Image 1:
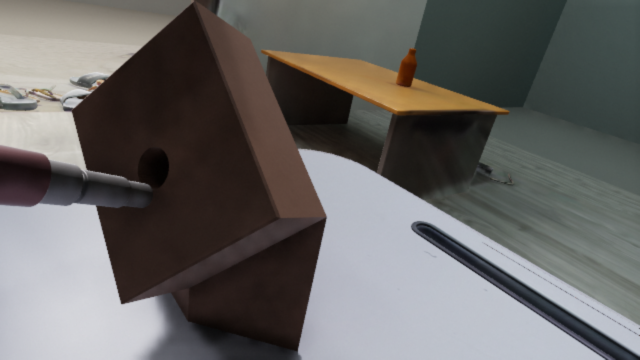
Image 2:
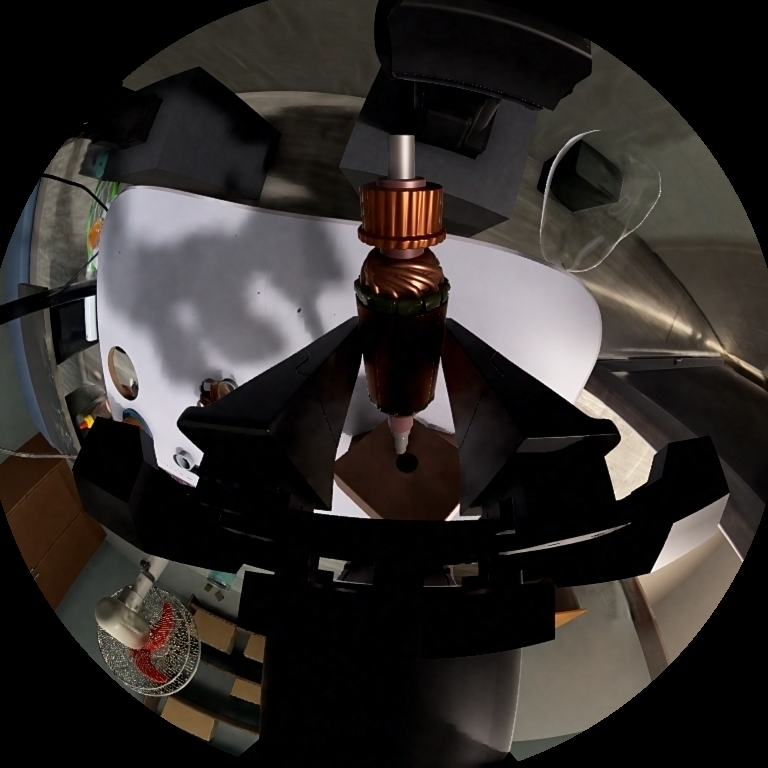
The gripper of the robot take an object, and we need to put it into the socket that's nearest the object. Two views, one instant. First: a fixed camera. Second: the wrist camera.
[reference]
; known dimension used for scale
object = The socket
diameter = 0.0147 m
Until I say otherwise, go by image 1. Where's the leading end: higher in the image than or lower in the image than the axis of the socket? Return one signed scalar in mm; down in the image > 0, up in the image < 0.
9

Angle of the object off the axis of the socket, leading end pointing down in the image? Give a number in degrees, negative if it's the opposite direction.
5

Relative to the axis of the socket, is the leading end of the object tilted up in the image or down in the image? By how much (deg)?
down, 5°

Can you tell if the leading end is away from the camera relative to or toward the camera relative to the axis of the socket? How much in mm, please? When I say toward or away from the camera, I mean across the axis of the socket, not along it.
toward, 2 mm

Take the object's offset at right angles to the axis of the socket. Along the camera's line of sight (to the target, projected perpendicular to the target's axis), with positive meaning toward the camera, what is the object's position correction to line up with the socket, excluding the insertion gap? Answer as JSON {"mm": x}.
{"mm": -2}
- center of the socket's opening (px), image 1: (152, 168)
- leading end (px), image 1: (146, 196)
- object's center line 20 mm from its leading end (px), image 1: (86, 187)
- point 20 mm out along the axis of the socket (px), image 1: (95, 161)
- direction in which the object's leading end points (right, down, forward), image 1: [0.42, 0.16, 0.90]
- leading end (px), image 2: (400, 449)
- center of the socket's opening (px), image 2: (407, 462)
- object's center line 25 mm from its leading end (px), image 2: (400, 430)
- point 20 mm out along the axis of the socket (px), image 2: (407, 446)
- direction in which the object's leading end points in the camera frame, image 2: [0.04, 0.65, 0.76]
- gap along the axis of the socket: 3 mm
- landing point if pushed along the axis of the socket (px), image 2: (400, 451)
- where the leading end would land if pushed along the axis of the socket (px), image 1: (154, 196)
